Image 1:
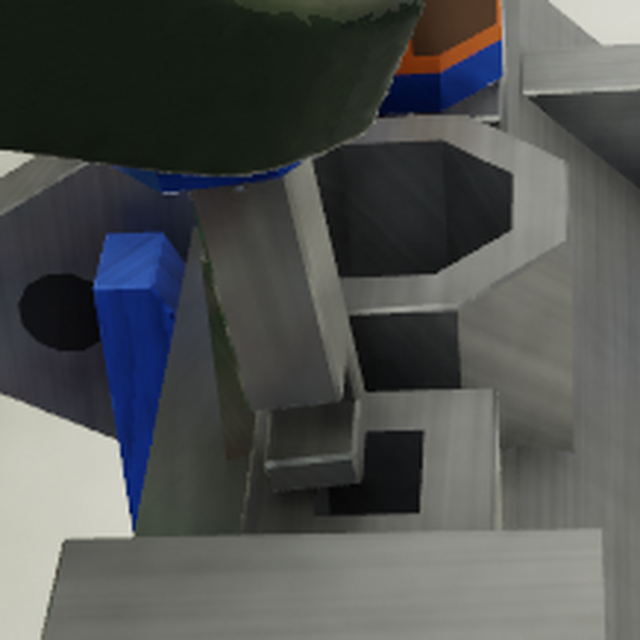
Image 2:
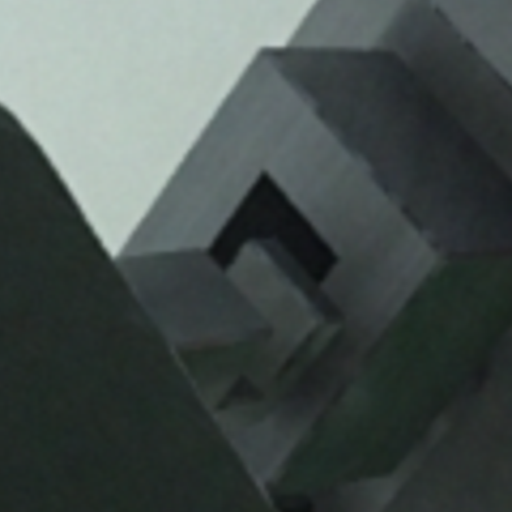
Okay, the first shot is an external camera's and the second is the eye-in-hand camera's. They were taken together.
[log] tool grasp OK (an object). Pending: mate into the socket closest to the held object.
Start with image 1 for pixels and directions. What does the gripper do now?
Tilt the object's rear end 6° right and 3° to the far side, pivoting on its leading end. Shift the object 3.1 mm right and 1.3 mm to the near side. Then push it straight in.

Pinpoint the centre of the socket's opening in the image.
[369, 472]

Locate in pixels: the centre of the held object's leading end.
[320, 448]

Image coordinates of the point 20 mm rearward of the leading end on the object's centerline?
[256, 198]

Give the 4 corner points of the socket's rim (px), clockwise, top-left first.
[321, 432], [425, 429], [420, 514], [312, 516]

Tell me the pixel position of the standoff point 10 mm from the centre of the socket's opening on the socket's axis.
[359, 345]

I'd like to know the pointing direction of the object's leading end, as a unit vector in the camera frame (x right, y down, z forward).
[0.25, 0.72, 0.65]

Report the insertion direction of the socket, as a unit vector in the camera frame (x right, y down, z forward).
[0.14, 0.77, 0.62]

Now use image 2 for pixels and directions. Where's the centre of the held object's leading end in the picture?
[268, 330]

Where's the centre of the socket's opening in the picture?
[258, 272]

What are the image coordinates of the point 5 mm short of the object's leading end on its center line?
[214, 340]

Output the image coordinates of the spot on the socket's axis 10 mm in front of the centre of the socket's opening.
[129, 283]

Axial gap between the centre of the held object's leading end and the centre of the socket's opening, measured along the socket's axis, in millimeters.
1.3 mm

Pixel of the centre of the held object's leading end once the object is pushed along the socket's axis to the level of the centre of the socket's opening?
[284, 328]

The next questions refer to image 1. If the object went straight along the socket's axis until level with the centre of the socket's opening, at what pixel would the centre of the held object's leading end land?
[321, 464]
